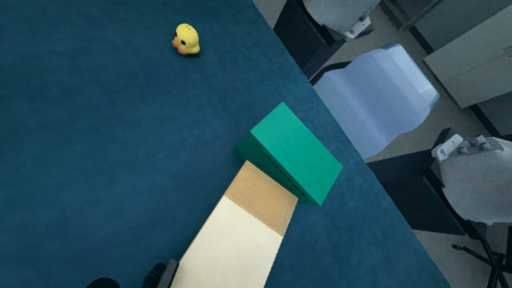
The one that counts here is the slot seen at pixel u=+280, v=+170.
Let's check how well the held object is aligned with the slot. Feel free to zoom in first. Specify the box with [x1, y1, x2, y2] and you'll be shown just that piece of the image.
[130, 78, 340, 288]
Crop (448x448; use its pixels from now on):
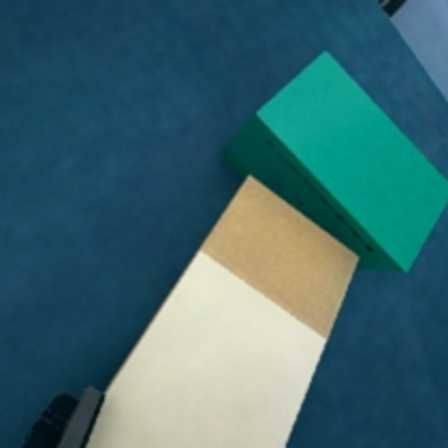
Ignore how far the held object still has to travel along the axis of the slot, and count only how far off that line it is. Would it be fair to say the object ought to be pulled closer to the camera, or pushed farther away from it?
pulled
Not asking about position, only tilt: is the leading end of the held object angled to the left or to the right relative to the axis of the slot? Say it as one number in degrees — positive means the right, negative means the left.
-10
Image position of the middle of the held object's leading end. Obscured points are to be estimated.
[305, 216]
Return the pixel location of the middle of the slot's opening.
[320, 196]
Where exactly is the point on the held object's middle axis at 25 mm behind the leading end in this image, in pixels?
[281, 260]
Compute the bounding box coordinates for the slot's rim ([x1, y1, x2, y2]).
[266, 139, 374, 251]
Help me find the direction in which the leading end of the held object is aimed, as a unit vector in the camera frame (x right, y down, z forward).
[0.49, -0.70, 0.52]
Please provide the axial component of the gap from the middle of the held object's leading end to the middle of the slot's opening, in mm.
8
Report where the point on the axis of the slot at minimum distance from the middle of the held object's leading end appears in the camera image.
[310, 207]
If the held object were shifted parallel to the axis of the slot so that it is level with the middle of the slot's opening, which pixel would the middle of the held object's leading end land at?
[314, 205]
